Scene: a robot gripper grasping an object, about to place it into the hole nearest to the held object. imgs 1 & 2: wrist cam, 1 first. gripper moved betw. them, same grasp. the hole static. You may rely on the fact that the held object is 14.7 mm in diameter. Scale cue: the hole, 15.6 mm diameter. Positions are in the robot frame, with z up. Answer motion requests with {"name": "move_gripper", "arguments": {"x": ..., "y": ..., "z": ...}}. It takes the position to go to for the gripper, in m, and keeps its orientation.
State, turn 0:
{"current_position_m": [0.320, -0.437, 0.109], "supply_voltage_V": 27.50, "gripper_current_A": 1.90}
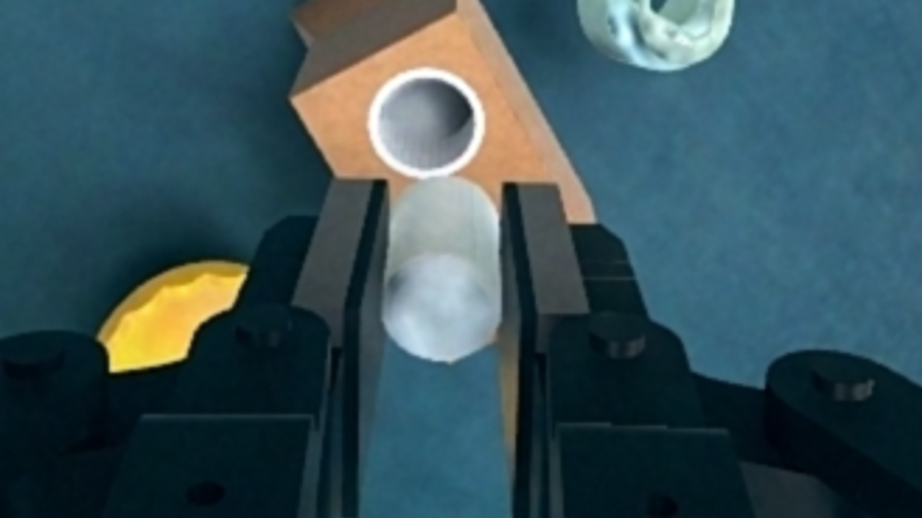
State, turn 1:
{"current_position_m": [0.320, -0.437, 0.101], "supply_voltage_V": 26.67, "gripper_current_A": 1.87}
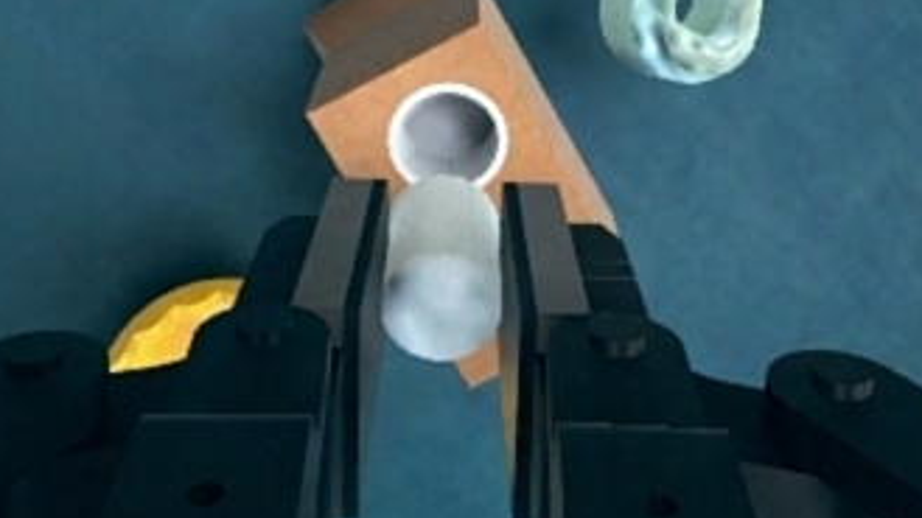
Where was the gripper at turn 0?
[0.320, -0.437, 0.109]

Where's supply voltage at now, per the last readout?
26.67 V
